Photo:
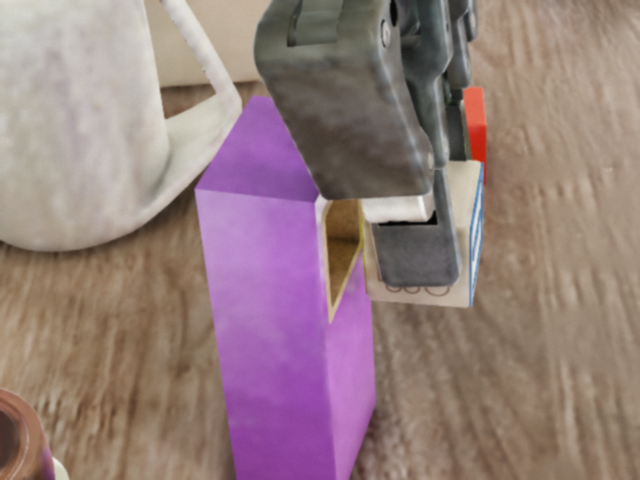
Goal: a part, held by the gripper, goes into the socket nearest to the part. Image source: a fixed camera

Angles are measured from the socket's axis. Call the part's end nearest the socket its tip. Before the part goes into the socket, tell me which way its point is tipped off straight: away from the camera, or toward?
Toward

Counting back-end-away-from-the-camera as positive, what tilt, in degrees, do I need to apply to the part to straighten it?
-3.4 degrees

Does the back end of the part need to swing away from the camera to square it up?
No

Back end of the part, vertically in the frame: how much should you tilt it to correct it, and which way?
2.3°, down

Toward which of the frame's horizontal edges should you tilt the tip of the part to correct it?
Toward the top edge

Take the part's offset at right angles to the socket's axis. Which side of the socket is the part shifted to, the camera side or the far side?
The far side, 18.6 mm.

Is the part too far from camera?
Yes

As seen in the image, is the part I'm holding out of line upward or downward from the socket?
upward
